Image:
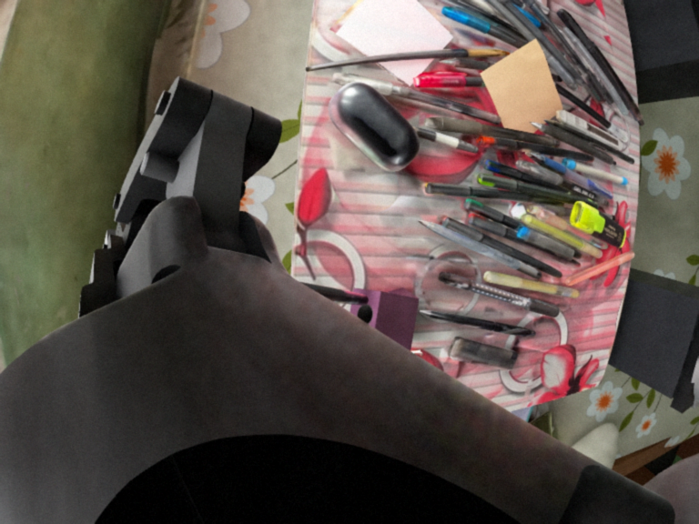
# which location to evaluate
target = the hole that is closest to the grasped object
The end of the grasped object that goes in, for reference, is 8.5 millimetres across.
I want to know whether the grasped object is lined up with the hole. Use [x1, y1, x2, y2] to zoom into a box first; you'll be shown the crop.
[300, 260, 400, 360]
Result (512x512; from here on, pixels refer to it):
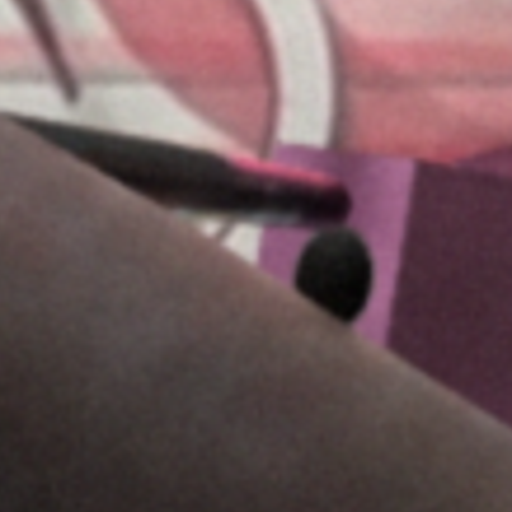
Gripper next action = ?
Swing the grasped object's back end 3° to the near side, pivoting on its leading end. Move the grasped object 10 mm toward the bottom of the picture. Then slide it straight in.
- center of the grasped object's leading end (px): [337, 205]
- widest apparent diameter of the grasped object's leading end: 54 px
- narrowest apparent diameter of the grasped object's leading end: 38 px
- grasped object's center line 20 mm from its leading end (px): [221, 187]
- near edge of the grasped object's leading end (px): [356, 208]
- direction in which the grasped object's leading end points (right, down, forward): [0.74, 0.19, 0.64]
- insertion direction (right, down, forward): [0.71, 0.19, 0.68]
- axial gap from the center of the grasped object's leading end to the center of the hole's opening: 1 mm
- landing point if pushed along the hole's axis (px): [340, 206]
